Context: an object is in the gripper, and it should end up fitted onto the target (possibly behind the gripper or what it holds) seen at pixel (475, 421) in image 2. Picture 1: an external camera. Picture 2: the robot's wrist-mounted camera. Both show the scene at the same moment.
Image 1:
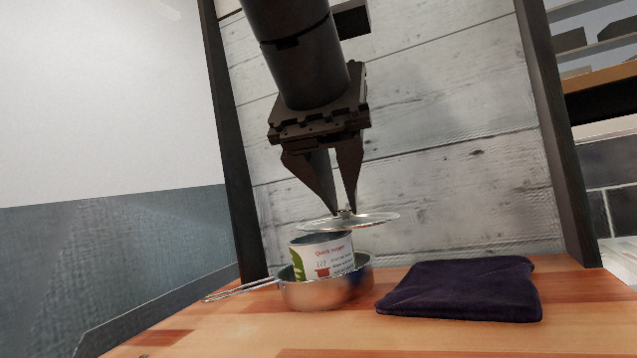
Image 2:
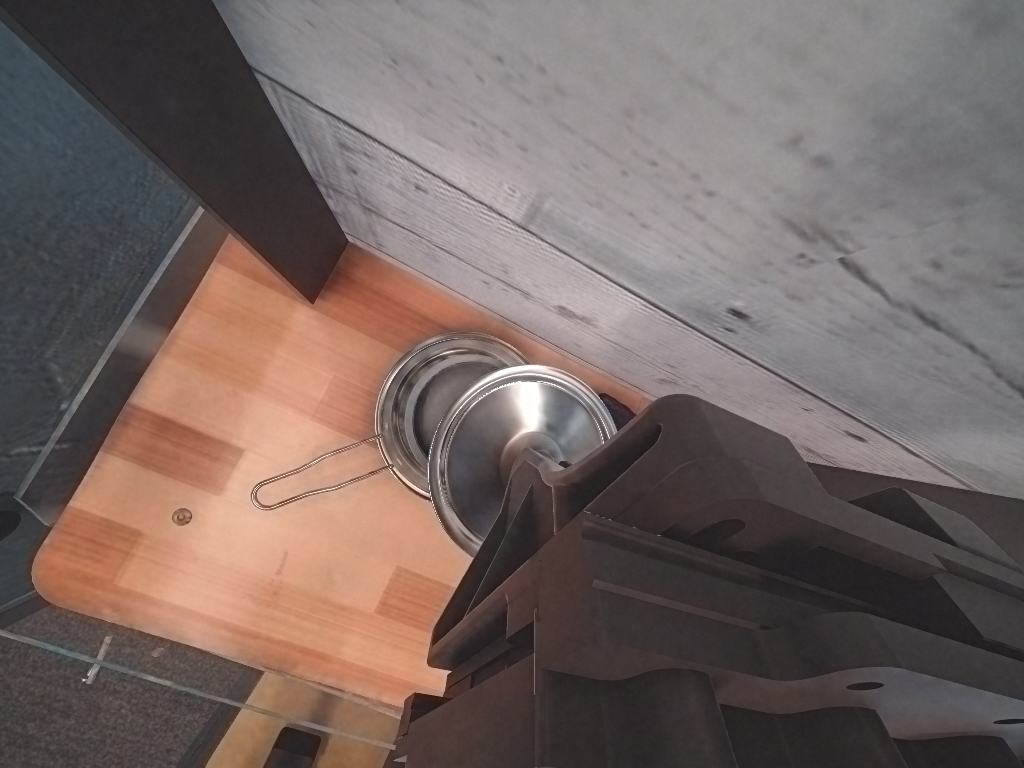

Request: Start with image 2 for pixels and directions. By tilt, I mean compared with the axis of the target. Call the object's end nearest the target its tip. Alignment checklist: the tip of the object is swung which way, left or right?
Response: left
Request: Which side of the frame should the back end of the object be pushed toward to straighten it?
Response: Left
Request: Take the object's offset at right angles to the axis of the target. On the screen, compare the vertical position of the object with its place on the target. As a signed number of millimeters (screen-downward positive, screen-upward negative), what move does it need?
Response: -20 mm
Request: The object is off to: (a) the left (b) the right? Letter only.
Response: b
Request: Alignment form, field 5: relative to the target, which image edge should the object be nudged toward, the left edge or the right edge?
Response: Left edge
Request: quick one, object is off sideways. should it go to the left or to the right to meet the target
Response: to the left
